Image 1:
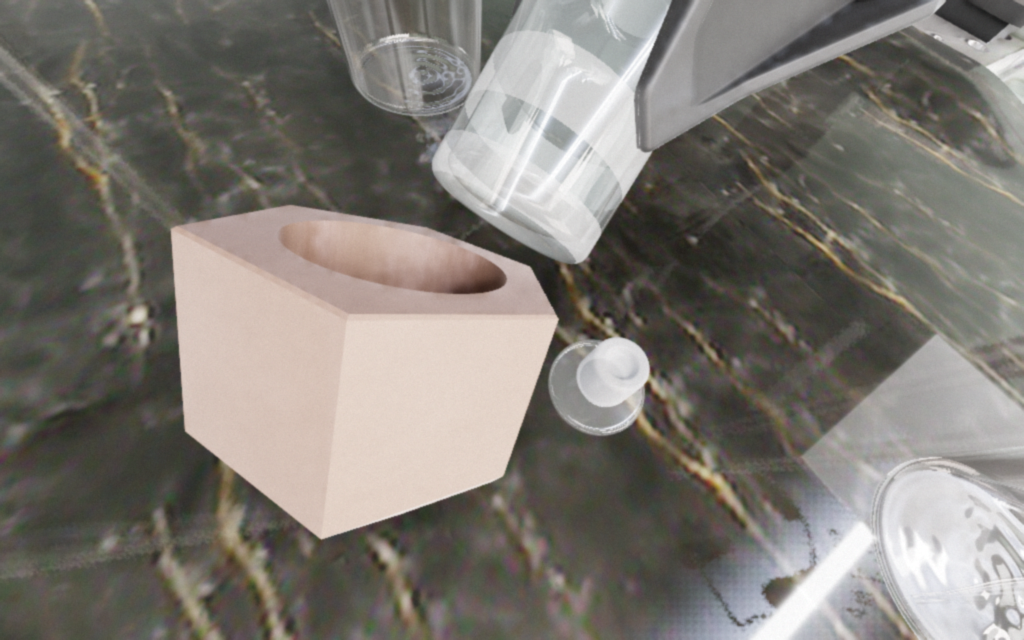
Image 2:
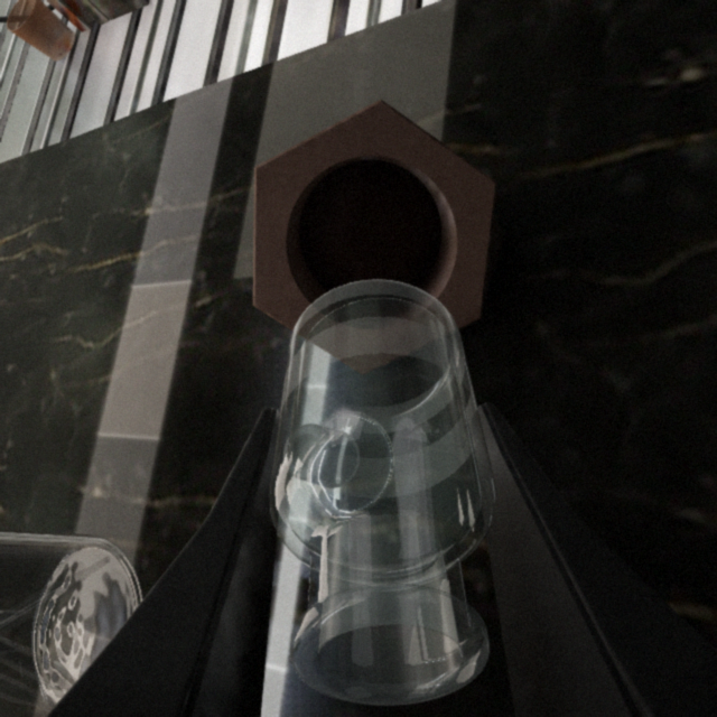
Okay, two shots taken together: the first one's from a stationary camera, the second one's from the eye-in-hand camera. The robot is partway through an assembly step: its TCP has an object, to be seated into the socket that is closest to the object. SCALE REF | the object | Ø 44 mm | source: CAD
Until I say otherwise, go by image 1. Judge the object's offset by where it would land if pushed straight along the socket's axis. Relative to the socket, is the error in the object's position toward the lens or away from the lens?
Away from the lens
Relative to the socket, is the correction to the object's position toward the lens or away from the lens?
Toward the lens
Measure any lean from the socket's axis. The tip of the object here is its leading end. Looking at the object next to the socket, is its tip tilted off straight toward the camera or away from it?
Its tip is tilted off toward the camera.
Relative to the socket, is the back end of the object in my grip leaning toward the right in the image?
Yes
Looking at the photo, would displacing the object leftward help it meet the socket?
Yes
